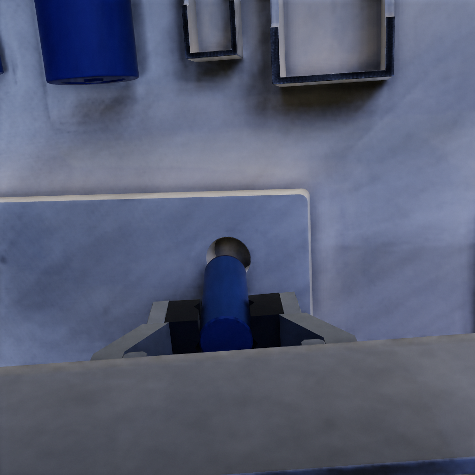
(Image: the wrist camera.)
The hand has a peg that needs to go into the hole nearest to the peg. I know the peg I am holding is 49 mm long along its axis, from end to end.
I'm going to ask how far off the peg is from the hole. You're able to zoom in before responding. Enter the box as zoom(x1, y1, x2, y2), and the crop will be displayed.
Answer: zoom(120, 200, 260, 340)
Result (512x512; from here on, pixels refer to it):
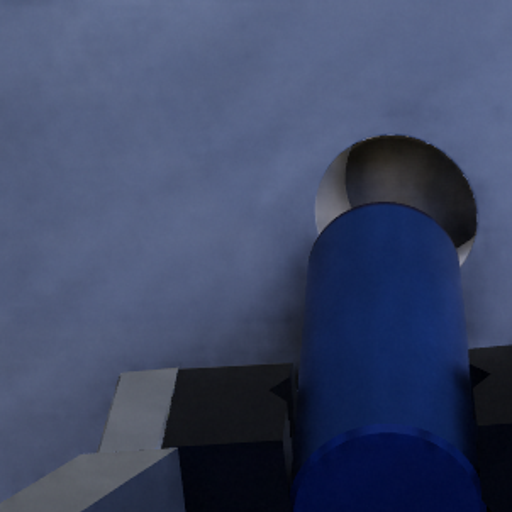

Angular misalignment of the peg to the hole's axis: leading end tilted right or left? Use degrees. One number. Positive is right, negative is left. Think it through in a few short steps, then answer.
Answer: Leading end at (383, 271)
30 mm back along its center line: (385, 404)
If it were straight, that would be at (313, 374)
The difference has a component of 70.3 px right
At about 11.13 px/mm, that's 70.3 / 11.13 = 6.3 mm
Its back end leans asin(6.3 / 30) = 12° that way, so its leading end points left
Final answer: -12

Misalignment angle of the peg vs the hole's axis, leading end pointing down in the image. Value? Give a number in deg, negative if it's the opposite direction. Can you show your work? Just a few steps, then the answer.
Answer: Leading end at (383, 271)
30 mm back along its center line: (385, 404)
If it were straight, that would be at (313, 374)
The difference has a component of 28.5 px down in the image
At about 10.69 px/mm, that's 28.5 / 10.69 = 2.7 mm
Its back end leans asin(2.7 / 30) = 5° that way, so its leading end points up in the image
Final answer: -5

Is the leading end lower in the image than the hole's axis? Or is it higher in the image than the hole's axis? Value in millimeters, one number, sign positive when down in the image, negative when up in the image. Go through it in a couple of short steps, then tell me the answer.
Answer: Leading end at (383, 271), hole at (395, 215)
Gap along the axis ≈ 5.5 mm
Pushed straight in, it lands at (394, 255)
Its miss has a component of 39.7 px down in the image
Scale that way ≈ 9.1 px/mm
Offset = 39.7 / 9.1 = 4.4 mm
Final answer: 4.4

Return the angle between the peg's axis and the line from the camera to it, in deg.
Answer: 23 degrees

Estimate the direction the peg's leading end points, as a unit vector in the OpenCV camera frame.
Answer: [-0.03, -0.32, 0.95]
